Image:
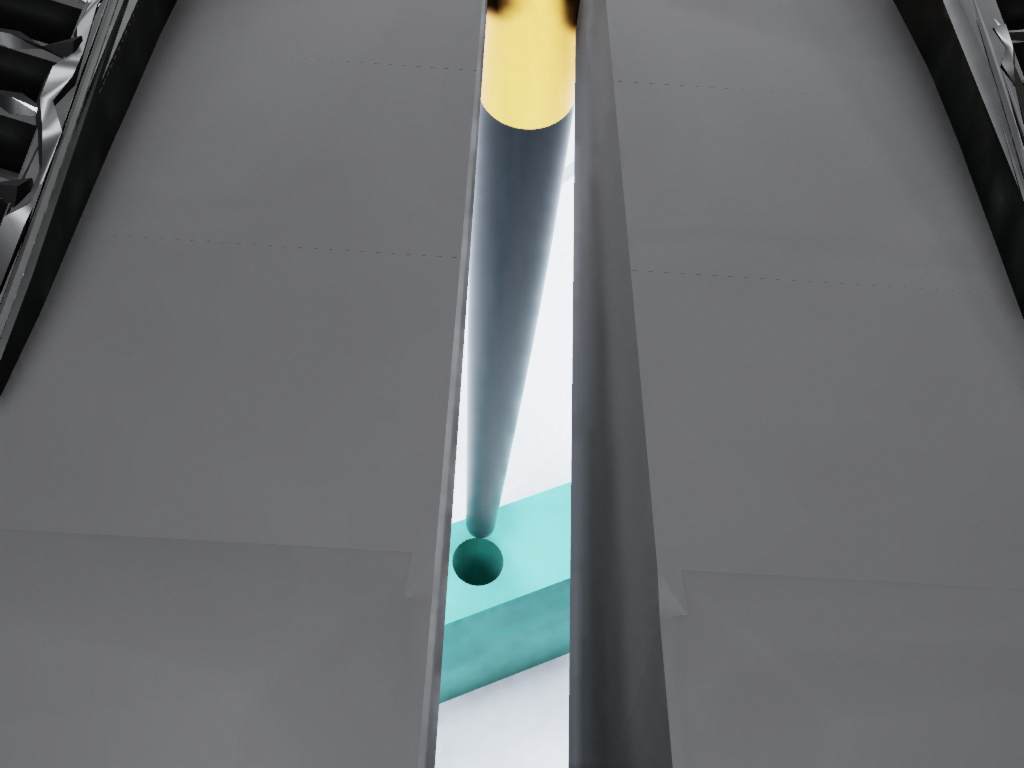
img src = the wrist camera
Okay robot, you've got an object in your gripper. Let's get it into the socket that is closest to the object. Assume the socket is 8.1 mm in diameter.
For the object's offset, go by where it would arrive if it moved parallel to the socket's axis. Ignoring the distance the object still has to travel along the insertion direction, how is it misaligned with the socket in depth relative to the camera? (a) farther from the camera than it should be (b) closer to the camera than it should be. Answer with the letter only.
a
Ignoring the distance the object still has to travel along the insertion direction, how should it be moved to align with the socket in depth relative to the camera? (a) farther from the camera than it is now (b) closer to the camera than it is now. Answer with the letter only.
b
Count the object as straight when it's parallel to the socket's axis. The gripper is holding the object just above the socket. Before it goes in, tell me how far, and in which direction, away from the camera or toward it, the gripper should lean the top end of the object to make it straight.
6 degrees, away from the camera
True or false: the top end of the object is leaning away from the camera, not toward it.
False
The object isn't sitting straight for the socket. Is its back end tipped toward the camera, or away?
Toward
